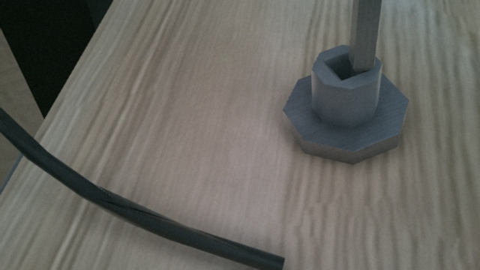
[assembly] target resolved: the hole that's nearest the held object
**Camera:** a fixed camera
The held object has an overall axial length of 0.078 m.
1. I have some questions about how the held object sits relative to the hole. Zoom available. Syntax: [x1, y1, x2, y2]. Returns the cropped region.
[310, 0, 440, 130]
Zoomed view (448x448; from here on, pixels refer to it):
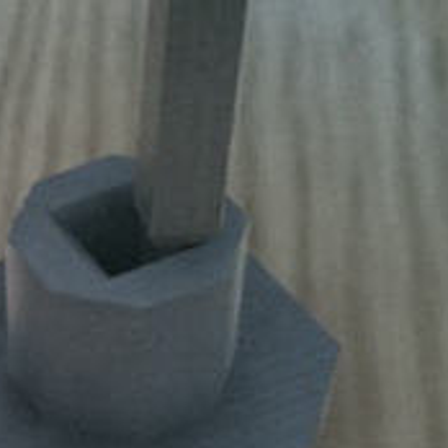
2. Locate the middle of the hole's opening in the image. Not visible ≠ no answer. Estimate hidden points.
[126, 226]
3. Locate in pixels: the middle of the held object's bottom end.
[175, 230]
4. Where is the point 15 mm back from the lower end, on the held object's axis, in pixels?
[187, 103]
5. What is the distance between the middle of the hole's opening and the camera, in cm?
19.0 cm
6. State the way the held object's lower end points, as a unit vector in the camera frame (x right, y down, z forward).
[0.07, 0.76, 0.64]
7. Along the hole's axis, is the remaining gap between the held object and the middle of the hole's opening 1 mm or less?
yes
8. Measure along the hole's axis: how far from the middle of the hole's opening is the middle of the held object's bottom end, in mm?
1.0 mm
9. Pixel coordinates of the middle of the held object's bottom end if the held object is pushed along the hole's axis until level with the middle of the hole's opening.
[174, 238]
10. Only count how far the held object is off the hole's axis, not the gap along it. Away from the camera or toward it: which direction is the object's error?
Toward the camera.
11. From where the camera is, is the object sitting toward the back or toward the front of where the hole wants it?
front
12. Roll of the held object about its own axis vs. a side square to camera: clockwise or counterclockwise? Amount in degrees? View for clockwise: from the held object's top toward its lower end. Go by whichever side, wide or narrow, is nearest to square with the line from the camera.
17 degrees counterclockwise
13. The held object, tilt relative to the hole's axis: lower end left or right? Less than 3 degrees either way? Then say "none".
none
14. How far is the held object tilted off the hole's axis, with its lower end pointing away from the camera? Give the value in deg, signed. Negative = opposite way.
-7
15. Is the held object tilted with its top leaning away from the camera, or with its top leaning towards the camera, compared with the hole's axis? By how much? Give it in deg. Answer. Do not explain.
7 degrees away
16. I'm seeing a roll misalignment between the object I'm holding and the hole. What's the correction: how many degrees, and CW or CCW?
17° CCW
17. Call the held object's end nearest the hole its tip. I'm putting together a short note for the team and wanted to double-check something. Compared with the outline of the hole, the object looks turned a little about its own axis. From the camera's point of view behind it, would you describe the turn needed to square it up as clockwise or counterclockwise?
Counterclockwise
